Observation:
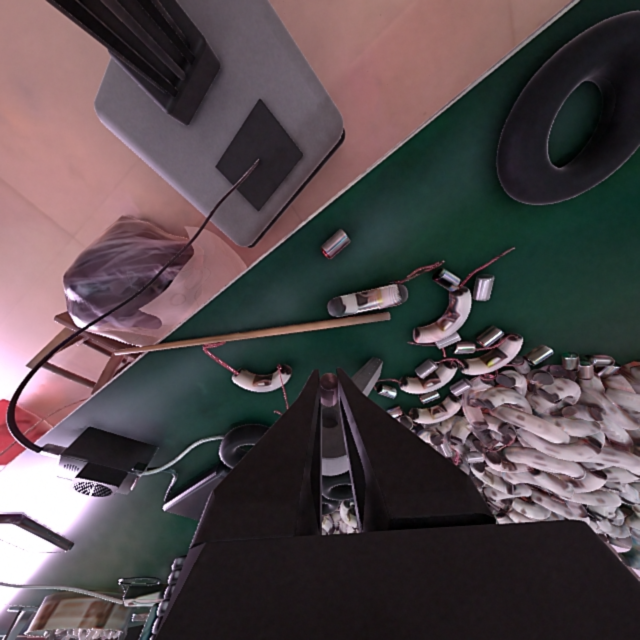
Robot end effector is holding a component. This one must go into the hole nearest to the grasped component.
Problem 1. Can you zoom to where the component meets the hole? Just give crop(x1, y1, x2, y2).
crop(290, 360, 390, 460)
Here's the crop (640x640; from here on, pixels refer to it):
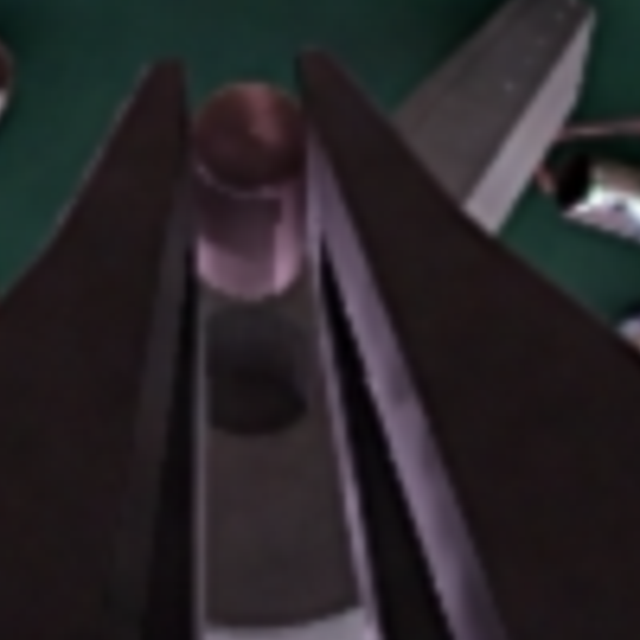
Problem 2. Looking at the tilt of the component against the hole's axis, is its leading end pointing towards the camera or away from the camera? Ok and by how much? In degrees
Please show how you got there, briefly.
If it were straight, the component would be seen about 39° from end-on
It's seen about 29° from end-on
Its rear end leans 39 - 29 = 10° towards the camera, so its leading end points away from the camera
So: Away, 10°
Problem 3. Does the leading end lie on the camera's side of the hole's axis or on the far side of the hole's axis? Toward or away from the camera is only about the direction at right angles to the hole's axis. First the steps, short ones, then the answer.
Leading end at (247, 244), hole at (248, 367)
Gap along the axis ≈ 26.2 mm
Pushed straight in, it lands at (241, 411)
Its miss has a component of 44.5 px towards the camera
Scale that way ≈ 8.7 px/mm
Offset = 44.5 / 8.7 = 5.1 mm
So: Camera's side
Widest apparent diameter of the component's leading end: 115 px
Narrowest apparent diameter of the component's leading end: 106 px
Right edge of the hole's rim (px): (320, 372)
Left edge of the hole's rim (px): (176, 362)
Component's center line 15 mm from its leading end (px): (251, 156)
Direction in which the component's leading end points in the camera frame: [0.00, 0.77, 0.64]
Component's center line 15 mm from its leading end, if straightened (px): (251, 131)
